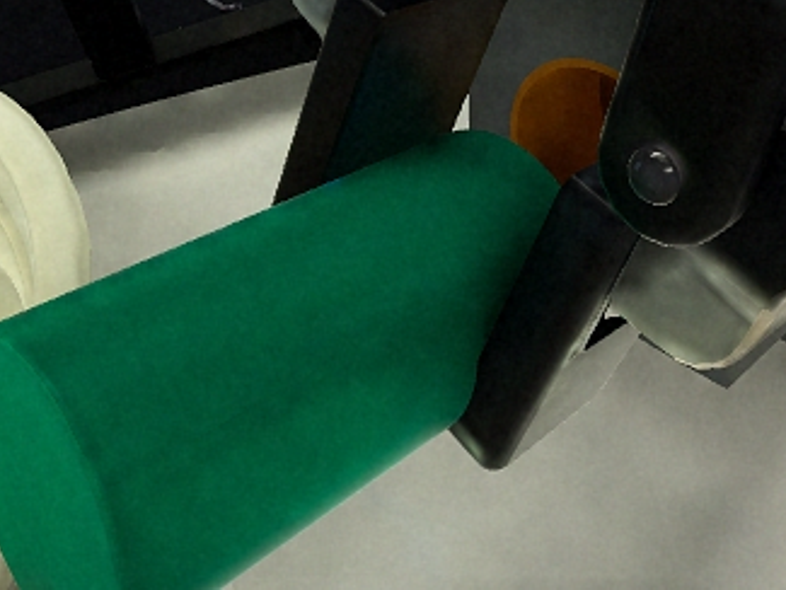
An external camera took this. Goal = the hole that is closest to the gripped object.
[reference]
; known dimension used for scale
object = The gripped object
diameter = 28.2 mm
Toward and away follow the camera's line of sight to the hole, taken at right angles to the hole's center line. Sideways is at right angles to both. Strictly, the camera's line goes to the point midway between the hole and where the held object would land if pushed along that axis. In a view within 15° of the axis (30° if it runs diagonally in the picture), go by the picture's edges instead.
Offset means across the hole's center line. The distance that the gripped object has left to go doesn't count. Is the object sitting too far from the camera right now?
No

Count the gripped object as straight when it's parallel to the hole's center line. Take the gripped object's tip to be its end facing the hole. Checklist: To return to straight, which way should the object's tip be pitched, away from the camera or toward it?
The tip should be pitched 7° toward the camera.

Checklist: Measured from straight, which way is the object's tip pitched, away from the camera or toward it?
The tip is pitched 7° away from the camera.

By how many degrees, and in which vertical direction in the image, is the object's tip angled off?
2° down
